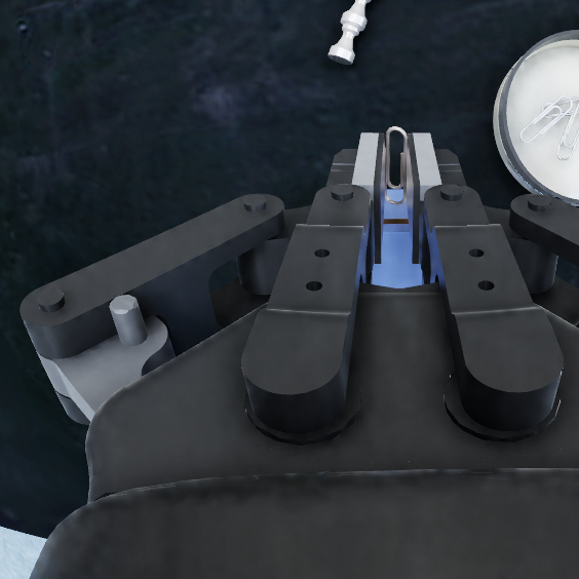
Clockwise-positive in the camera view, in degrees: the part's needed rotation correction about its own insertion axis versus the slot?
-21°
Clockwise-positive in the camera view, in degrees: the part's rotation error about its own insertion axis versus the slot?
21°
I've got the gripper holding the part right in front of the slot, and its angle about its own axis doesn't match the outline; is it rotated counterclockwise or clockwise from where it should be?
It's rotated 21° clockwise from where it should be.
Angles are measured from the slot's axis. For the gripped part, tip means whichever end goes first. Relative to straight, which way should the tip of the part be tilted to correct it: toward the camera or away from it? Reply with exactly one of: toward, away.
toward
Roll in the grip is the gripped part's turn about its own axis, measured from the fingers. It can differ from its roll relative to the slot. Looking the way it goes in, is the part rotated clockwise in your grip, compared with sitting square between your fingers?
Yes
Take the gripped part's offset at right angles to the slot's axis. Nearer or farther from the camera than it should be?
nearer
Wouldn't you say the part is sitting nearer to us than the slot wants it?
Yes
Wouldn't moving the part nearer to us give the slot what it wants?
No
